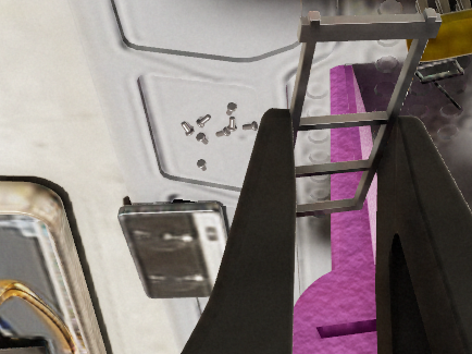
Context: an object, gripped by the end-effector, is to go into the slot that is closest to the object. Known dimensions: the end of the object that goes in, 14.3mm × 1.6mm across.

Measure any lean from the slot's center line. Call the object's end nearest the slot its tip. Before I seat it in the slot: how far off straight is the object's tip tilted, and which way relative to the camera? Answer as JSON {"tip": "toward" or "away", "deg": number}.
{"tip": "away", "deg": 10.0}

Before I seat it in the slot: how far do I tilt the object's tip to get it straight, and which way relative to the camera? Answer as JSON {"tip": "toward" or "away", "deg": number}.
{"tip": "toward", "deg": 10.0}

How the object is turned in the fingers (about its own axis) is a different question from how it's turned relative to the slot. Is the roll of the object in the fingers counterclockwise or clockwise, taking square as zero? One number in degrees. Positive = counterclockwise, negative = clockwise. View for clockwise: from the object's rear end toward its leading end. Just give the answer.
9.4

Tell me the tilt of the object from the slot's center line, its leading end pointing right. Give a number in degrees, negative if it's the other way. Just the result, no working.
-20.2

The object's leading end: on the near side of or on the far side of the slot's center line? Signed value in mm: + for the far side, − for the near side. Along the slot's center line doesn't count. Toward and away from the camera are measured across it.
2

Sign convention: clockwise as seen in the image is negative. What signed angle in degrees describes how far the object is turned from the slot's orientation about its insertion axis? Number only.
9.3

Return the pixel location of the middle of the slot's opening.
(356, 327)

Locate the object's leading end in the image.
(315, 213)

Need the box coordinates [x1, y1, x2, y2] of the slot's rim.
[315, 316, 398, 339]

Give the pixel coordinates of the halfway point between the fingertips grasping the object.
(336, 134)

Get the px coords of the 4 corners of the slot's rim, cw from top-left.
(315, 327), (396, 316), (398, 328), (315, 339)

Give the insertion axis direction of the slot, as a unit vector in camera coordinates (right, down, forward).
[0.24, 0.64, 0.73]

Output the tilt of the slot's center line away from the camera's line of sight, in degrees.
28.7 degrees

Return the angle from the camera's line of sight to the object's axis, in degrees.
33.3 degrees

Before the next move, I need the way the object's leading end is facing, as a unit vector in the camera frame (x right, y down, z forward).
[-0.14, 0.62, 0.77]

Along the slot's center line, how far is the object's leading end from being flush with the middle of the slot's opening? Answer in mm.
34 mm

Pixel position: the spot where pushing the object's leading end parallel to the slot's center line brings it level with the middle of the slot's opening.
(360, 317)

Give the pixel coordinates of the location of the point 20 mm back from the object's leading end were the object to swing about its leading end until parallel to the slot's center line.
(280, 130)
